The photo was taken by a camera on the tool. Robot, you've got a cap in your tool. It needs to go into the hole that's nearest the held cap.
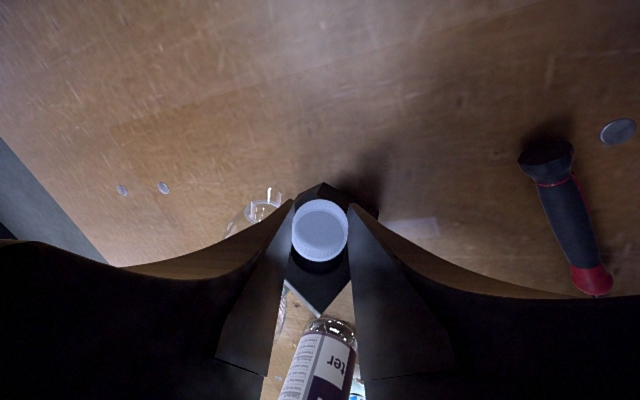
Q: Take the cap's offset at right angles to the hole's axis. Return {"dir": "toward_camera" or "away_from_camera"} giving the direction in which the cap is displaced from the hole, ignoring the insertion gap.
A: {"dir": "away_from_camera"}
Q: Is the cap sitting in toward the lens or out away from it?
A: out
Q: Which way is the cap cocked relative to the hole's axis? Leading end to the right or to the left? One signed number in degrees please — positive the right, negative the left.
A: 0
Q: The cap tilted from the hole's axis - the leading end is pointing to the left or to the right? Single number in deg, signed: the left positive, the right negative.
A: 0
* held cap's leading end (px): x=318, y=233
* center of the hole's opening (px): x=318, y=246
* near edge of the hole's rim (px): x=313, y=274
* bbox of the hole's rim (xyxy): [290, 221, 345, 275]
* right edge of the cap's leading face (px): x=346, y=238
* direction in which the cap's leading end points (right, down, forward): [-0.07, 0.46, 0.88]
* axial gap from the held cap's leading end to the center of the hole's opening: 12.8 mm
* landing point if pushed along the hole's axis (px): x=317, y=242
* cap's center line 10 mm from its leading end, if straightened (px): x=320, y=226
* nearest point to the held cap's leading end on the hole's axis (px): x=319, y=238
